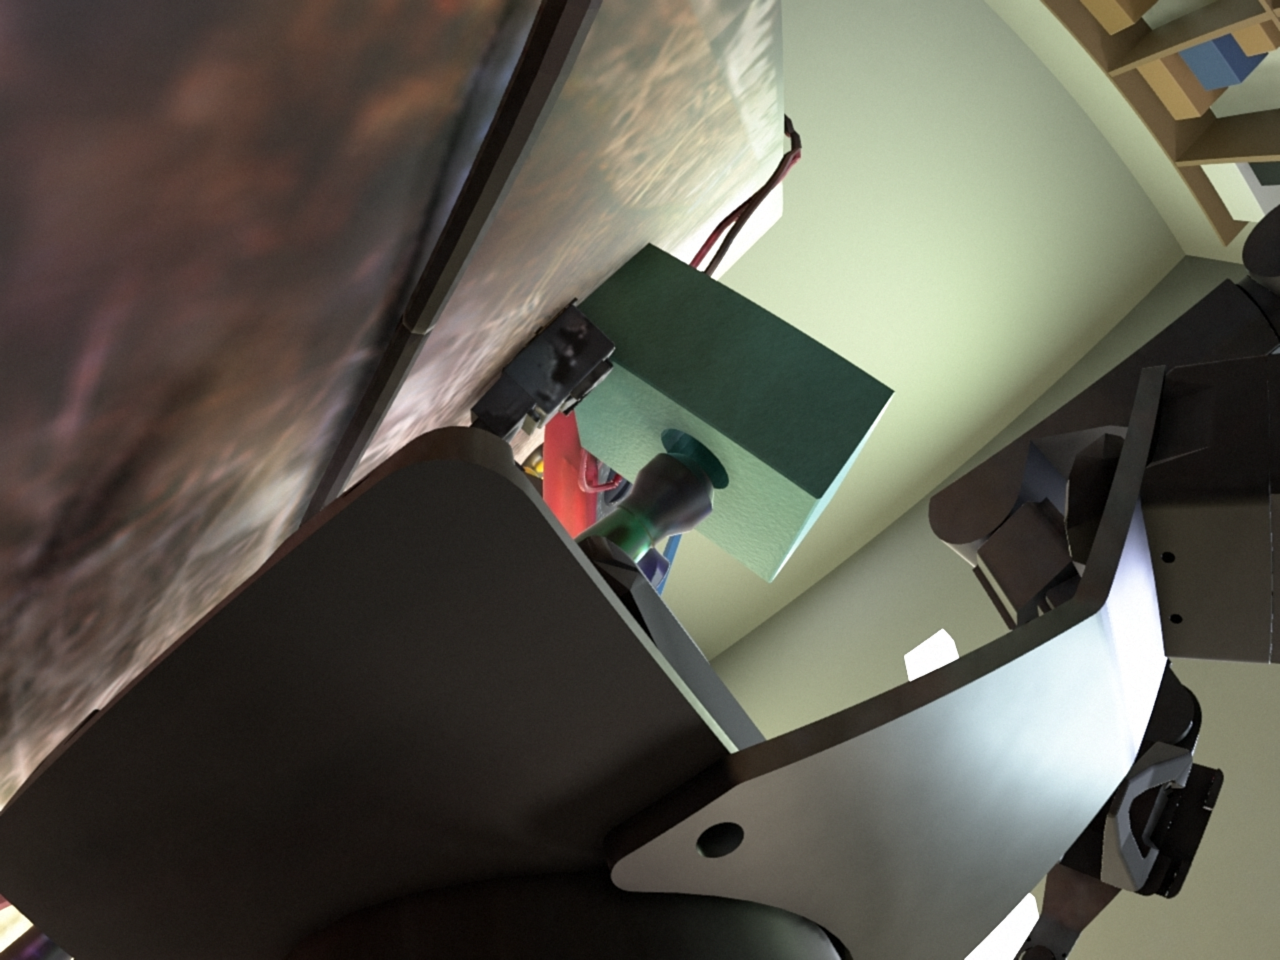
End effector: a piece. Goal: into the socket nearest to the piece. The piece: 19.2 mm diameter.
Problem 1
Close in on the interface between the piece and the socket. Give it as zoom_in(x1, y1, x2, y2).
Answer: zoom_in(620, 410, 810, 600)
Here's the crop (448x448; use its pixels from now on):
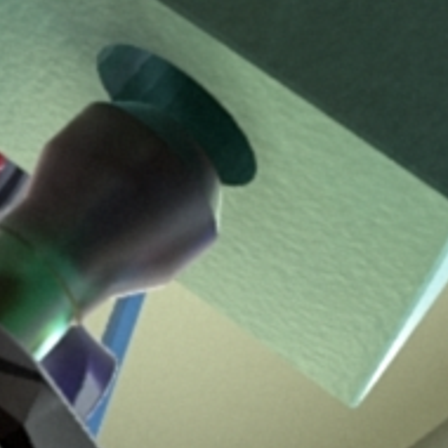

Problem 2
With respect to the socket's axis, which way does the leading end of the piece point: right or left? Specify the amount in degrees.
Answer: right, 8 degrees

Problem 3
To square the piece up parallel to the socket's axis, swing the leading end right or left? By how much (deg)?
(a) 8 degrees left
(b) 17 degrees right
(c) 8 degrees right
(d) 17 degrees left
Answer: a

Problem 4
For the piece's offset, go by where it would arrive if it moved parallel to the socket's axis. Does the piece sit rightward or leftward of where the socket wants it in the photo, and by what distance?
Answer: Rightward, 2 mm

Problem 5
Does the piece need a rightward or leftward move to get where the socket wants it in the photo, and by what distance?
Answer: Leftward, 2 mm

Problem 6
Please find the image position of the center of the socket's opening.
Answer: (175,116)

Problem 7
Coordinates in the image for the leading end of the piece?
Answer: (174,154)

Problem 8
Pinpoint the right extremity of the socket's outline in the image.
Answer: (252,182)

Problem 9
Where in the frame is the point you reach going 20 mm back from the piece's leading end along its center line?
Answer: (32,278)

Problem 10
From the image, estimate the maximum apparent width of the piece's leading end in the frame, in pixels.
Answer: 153 px

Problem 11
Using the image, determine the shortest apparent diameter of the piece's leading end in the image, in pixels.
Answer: 57 px

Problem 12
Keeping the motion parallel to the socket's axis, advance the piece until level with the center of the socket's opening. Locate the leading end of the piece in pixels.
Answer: (193,132)
